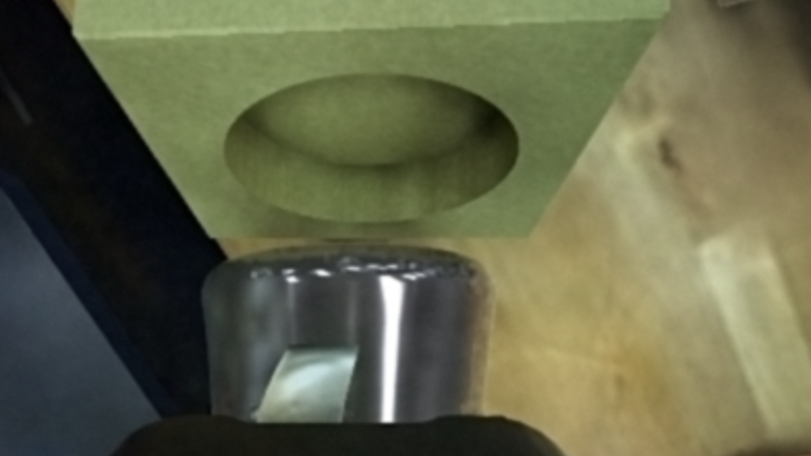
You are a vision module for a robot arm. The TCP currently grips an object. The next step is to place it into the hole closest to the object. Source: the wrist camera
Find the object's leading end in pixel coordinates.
[347, 267]
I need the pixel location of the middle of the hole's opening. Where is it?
[368, 164]
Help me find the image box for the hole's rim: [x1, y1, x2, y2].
[223, 73, 518, 222]
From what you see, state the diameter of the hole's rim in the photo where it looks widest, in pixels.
295 px
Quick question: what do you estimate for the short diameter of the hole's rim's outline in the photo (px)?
148 px
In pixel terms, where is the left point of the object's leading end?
[218, 268]
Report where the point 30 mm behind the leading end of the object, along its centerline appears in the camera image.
[347, 379]
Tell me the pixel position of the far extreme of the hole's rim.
[364, 222]
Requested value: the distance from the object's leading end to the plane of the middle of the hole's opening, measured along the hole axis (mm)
31 mm
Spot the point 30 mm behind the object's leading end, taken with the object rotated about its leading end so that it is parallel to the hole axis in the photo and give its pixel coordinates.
[344, 378]
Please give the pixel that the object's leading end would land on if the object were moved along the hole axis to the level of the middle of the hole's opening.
[351, 159]
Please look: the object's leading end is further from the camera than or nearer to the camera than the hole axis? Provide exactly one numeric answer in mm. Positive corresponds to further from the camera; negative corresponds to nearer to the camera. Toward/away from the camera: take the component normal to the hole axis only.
-3
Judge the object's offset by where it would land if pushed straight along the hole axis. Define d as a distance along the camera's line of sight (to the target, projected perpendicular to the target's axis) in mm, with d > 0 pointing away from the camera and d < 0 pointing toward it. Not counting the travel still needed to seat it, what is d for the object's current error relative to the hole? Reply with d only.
-3
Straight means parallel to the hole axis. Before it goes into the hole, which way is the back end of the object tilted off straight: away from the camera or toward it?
The back end is tilted 9° away from the camera.
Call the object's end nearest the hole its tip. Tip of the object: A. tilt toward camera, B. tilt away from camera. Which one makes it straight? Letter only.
B
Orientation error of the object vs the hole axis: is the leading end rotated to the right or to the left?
Left
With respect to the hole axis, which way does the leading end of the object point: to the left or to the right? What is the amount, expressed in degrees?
Left, 2 deg
